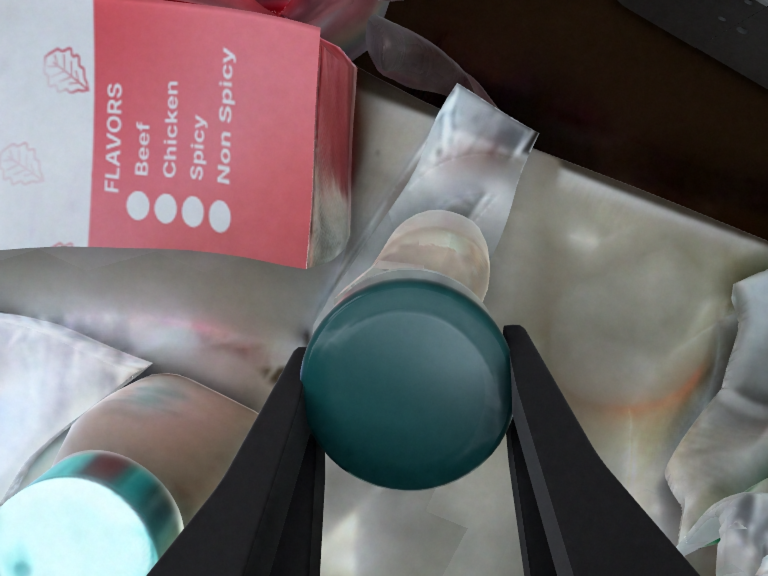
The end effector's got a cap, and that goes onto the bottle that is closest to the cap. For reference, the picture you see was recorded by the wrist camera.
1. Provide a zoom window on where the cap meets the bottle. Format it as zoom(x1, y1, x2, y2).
zoom(240, 180, 540, 480)
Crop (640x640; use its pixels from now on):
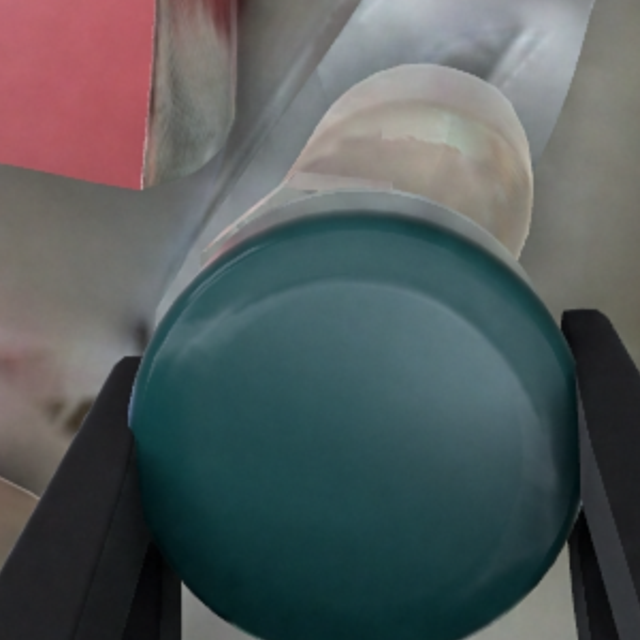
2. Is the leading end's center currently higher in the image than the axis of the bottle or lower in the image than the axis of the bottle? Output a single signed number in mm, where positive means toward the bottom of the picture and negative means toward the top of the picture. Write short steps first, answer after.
Leading end at [362, 381], bottle at [323, 321]
Gap along the axis ≈ 24.1 mm
Pushed straight on, it lands at [370, 327]
Its miss has a component of 5.9 px toward the bottom of the picture
Scale that way ≈ 9.1 px/mm
Offset = 5.9 / 9.1 = 0.6 mm
Answer: 0.6
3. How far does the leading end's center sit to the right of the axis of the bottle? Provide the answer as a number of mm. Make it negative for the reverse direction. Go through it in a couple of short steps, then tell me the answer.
Leading end at [362, 381], bottle at [323, 321]
Gap along the axis ≈ 24.1 mm
Pushed straight on, it lands at [370, 327]
Its miss has a component of 47.8 px to the right
Scale that way ≈ 9.25 px/mm
Offset = 47.8 / 9.25 = 5.2 mm
Answer: 5.2
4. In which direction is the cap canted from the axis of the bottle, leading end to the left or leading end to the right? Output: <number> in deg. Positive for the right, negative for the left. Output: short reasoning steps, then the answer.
Leading end at [362, 381]
20 mm back along its center line: [357, 441]
If it were straight, that would be at [352, 443]
The difference has a component of 4.4 px to the right
At about 12.96 px/mm, that's 4.4 / 12.96 = 0.3 mm
Its rear end leans asin(0.3 / 20) = 1° that way, so its leading end points to the left
Answer: -1
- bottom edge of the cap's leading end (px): [361, 569]
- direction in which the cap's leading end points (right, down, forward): [0.06, -0.13, 0.99]
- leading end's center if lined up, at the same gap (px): [305, 373]
